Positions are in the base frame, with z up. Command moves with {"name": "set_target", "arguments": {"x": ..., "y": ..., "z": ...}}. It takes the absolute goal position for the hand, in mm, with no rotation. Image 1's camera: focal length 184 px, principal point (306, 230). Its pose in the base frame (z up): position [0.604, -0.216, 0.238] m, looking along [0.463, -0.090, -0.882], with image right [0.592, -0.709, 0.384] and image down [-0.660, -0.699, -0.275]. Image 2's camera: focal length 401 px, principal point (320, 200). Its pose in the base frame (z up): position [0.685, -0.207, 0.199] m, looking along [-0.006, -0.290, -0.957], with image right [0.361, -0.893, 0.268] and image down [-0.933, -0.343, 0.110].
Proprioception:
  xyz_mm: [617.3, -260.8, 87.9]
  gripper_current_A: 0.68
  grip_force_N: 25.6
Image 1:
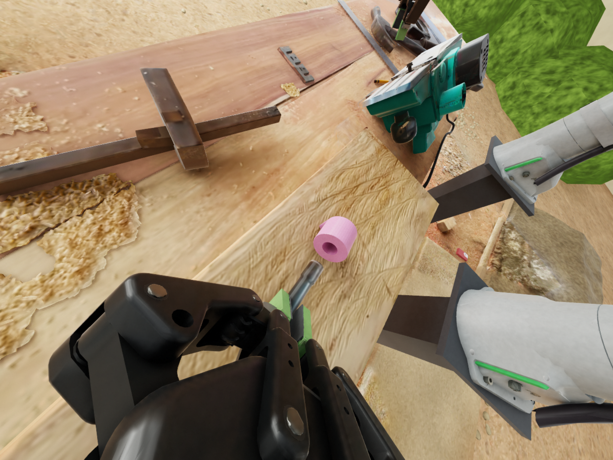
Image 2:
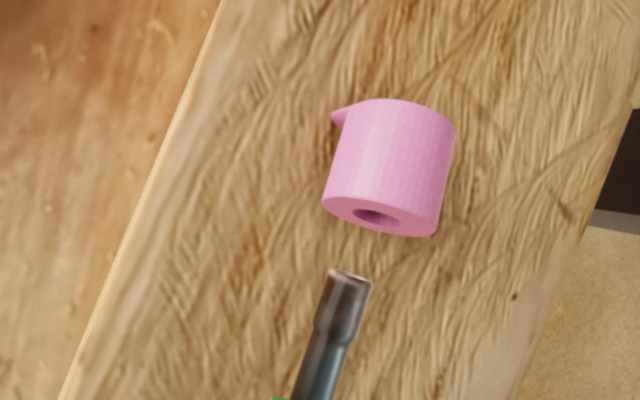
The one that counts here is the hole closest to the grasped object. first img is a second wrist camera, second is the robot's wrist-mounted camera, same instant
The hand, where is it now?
[617.3, -260.8, 87.9]
